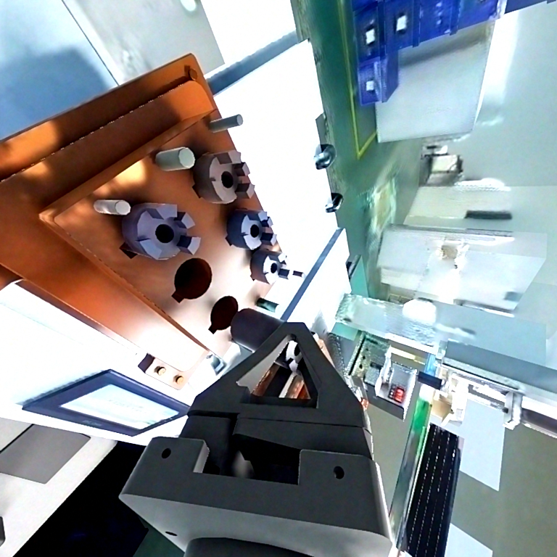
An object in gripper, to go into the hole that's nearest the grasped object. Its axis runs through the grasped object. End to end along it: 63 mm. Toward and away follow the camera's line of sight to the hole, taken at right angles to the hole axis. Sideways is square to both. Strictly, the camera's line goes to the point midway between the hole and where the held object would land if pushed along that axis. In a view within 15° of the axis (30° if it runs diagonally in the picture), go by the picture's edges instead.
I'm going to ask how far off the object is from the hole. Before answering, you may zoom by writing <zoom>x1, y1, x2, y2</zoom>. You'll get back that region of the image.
<zoom>160, 230, 320, 390</zoom>
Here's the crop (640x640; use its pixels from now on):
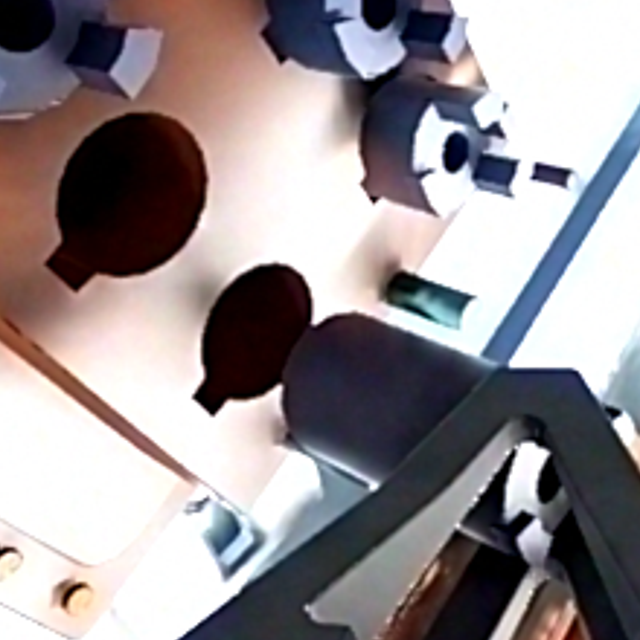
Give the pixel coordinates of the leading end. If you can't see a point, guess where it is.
[332, 377]
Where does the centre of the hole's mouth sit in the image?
[255, 341]
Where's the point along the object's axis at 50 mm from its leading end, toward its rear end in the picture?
[544, 470]
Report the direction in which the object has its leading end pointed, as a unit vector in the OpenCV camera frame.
[-0.79, -0.20, 0.58]
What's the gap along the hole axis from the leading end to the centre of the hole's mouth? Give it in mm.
16 mm
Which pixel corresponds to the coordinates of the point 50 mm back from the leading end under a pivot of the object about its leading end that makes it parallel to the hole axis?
[543, 472]
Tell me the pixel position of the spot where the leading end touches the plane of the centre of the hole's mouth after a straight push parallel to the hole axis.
[277, 352]
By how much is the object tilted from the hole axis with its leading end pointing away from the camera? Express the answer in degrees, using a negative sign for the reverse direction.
0
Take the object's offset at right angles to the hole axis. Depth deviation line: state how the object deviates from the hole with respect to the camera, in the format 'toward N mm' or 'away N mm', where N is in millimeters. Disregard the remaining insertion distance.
away 7 mm
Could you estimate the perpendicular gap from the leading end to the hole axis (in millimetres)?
7 mm
